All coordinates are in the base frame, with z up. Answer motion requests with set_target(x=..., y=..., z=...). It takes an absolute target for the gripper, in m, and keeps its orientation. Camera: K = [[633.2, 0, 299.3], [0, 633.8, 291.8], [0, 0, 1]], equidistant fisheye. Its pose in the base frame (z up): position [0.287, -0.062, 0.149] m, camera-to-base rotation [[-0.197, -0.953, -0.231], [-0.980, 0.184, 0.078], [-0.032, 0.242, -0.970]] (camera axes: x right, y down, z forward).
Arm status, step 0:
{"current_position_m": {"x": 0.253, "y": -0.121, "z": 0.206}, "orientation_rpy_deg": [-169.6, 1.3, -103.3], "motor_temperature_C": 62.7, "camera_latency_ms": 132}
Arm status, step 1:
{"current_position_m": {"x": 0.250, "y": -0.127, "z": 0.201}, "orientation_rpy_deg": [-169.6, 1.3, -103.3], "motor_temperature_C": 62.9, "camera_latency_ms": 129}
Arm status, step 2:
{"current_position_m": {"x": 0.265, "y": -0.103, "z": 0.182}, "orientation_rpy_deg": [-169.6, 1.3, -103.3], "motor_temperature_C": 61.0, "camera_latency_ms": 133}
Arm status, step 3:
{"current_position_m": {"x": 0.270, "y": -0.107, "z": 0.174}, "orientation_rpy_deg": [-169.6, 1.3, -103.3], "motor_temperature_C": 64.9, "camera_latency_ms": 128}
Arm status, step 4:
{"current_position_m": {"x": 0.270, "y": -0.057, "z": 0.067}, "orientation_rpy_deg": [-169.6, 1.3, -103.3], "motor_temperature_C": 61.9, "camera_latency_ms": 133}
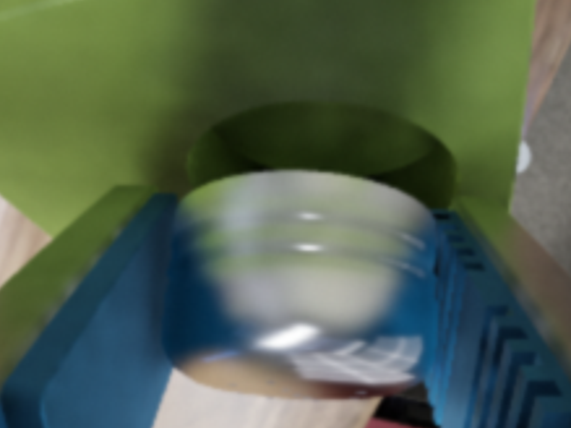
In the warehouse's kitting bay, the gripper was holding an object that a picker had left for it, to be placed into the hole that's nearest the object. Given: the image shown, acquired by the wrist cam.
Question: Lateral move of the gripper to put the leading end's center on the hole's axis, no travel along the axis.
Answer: set_target(x=0.268, y=-0.058, z=0.064)
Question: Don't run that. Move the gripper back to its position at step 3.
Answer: set_target(x=0.270, y=-0.107, z=0.174)
